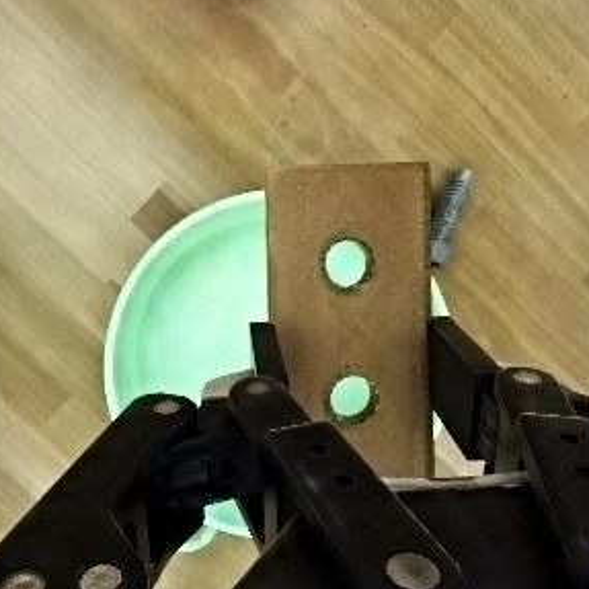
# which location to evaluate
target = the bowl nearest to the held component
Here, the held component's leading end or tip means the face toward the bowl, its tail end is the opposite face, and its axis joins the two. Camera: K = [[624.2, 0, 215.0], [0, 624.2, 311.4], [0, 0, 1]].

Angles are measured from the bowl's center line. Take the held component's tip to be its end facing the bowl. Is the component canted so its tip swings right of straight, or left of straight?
Right

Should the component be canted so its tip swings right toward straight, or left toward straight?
Left

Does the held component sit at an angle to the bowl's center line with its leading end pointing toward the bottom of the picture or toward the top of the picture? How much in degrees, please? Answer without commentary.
2° down

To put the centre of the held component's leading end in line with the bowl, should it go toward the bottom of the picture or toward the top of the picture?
Down

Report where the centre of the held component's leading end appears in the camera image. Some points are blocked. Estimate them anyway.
(344, 330)

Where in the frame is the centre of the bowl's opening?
(282, 369)

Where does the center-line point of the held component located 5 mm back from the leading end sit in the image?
(348, 332)

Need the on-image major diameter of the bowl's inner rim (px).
338

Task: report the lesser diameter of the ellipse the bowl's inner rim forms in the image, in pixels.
329

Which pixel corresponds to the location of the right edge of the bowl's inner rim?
(448, 367)

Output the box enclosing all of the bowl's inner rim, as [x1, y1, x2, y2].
[114, 199, 447, 531]

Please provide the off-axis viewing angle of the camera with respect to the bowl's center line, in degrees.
14

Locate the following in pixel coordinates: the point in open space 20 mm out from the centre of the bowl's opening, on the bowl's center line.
(291, 378)

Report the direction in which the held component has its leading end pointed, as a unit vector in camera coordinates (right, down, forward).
[0.01, -0.05, 1.00]

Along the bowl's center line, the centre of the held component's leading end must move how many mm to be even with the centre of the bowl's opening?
Unclear when looking along the axis: about 77 to 106 mm. A look from the side would settle it.

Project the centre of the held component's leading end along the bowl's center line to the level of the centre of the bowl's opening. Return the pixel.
(285, 304)

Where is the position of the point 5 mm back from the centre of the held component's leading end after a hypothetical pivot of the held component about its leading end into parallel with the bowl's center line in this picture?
(349, 333)

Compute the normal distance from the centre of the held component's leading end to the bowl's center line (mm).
28.2
